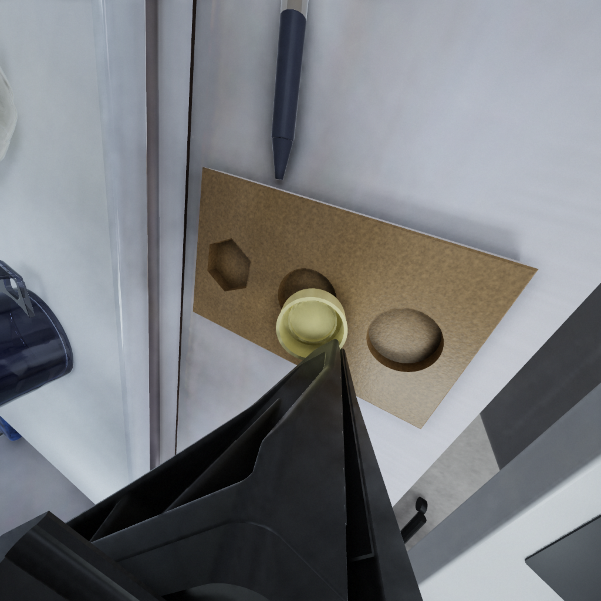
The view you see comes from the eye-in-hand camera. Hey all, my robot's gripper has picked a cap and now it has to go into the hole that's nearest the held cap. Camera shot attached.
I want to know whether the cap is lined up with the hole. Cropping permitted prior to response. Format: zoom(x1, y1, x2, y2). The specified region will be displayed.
zoom(240, 220, 400, 380)
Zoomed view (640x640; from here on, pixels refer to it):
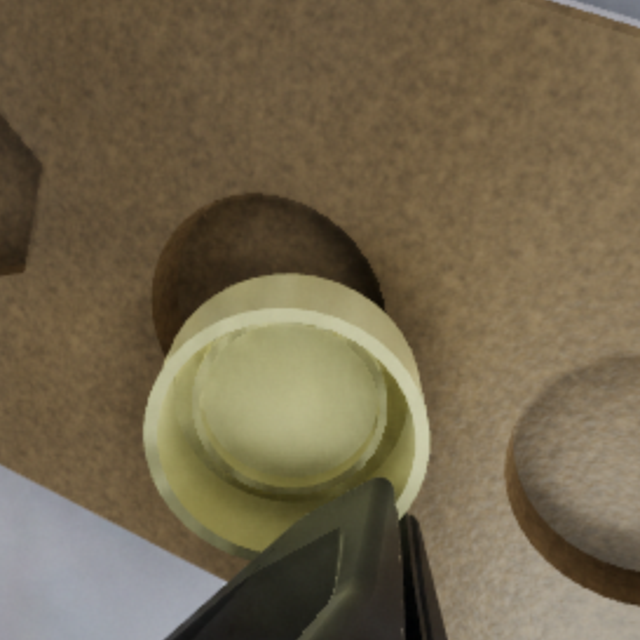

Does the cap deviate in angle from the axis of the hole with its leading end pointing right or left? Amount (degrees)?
17° left

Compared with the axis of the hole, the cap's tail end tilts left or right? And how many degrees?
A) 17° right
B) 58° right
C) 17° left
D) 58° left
A

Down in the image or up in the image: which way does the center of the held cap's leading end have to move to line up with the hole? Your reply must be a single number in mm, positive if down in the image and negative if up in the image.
-5.6

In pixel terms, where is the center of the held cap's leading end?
(290, 394)

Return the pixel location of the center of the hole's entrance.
(263, 319)

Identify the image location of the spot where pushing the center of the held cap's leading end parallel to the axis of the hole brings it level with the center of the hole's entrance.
(314, 367)

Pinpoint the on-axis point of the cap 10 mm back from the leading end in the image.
(286, 431)

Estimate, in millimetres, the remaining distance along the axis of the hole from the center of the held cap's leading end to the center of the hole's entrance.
9.0 mm

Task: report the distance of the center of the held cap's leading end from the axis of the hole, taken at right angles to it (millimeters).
9.1
